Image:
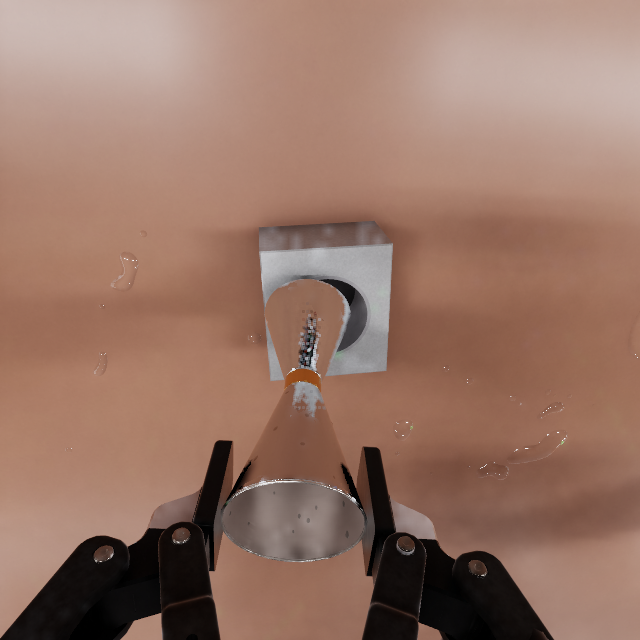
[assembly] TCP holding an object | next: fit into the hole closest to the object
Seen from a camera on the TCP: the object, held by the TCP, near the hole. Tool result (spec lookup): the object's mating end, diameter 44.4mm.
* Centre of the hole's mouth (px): [326, 318]
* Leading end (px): [307, 315]
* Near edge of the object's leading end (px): [297, 279]
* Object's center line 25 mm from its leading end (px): [305, 345]
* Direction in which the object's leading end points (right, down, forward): [0.02, -0.59, 0.81]
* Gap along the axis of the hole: 6 mm
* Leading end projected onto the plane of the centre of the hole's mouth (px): [306, 309]
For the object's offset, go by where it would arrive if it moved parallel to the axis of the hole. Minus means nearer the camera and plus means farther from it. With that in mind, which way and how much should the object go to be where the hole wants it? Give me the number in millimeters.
+8 mm
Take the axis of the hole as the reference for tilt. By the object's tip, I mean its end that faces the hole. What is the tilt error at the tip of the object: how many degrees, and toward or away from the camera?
7.0° toward the camera
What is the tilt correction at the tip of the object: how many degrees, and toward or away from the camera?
7.0° away from the camera
